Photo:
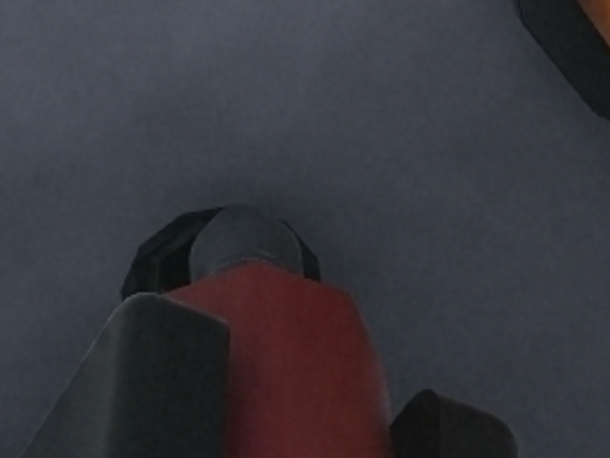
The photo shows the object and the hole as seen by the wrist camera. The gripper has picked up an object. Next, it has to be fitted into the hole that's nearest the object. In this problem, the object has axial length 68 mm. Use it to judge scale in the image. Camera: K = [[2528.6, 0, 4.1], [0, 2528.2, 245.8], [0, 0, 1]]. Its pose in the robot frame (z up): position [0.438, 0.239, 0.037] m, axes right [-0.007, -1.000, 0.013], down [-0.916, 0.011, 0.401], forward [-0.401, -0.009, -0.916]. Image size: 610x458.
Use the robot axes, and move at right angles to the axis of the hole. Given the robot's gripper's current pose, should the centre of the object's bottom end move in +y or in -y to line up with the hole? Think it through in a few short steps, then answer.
Move right ≈ -2.7 mm, along [0.24, -0.97, 0.00]
Move away from the camera ≈ 6.5 mm, along [-0.97, -0.24, 0.00]
y: -2.7 × -0.97 + 6.5 × -0.24 = 1.1 mm
So: +y
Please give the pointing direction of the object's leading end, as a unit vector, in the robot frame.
[0.13, -0.05, -0.99]
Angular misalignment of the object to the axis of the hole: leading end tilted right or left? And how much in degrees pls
5° right
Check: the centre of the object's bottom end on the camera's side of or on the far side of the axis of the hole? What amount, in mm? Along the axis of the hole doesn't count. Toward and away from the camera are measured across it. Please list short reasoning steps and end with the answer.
Leading end at (243, 231), hole at (222, 299)
Gap along the axis ≈ 3.1 mm
Pushed straight in, it lands at (239, 214)
Its miss has a component of 78.6 px towards the camera
Scale that way ≈ 12.17 px/mm
Offset = 78.6 / 12.17 = 6.5 mm
So: 6.5 mm to the camera's side
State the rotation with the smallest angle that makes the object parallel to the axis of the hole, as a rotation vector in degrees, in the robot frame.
[3, 7, 0]
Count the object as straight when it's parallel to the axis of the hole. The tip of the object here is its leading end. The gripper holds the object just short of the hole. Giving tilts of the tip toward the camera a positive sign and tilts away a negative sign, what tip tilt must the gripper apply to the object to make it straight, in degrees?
-7°
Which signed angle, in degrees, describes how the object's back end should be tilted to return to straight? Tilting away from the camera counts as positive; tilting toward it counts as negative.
-7°
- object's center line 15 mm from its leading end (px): (252, 344)
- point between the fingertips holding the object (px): (258, 441)
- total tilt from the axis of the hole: 8°
